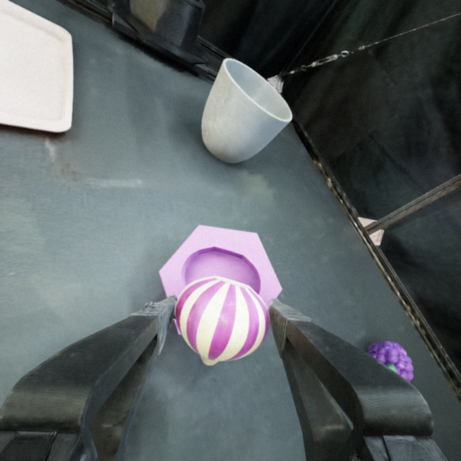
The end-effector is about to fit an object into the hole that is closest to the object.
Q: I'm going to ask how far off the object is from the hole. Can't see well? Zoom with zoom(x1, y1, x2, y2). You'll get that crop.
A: zoom(110, 210, 330, 430)
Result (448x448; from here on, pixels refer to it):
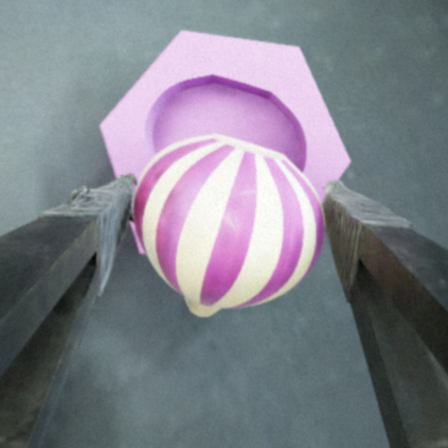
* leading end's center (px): (227, 213)
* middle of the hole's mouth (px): (224, 143)
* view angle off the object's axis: 16 degrees
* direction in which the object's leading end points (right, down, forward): [-0.06, 0.09, 0.99]
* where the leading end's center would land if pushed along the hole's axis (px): (228, 206)
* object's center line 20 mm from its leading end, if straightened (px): (227, 220)
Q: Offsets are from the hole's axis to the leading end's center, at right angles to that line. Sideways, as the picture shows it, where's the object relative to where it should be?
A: Too far right
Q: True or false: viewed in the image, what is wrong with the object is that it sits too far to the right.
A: True
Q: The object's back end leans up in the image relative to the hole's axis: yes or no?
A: no
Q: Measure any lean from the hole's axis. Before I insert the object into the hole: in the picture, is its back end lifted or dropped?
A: Dropped
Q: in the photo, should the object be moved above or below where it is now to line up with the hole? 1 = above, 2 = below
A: 1
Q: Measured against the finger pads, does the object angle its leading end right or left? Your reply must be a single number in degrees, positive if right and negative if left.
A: 1
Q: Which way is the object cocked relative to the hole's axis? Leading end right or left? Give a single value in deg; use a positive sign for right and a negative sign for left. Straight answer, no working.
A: -2
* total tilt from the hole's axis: 11 degrees
